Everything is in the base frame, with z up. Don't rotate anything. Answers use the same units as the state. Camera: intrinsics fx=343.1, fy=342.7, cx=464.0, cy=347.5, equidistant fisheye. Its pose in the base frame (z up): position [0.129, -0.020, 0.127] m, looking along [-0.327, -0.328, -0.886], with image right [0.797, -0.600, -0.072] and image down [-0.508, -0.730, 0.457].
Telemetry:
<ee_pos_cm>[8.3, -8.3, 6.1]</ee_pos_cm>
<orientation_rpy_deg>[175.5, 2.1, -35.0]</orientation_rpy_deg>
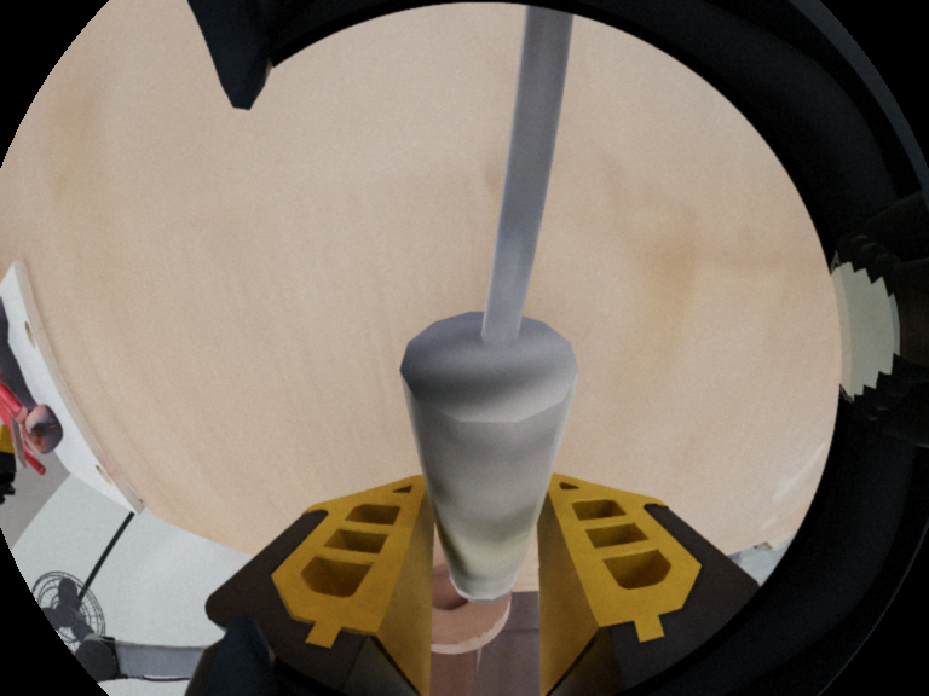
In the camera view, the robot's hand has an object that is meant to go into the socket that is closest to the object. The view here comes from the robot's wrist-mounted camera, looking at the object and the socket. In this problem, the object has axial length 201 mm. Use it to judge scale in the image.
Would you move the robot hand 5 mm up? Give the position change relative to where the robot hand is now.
[0.0, 0.0, 0.5]
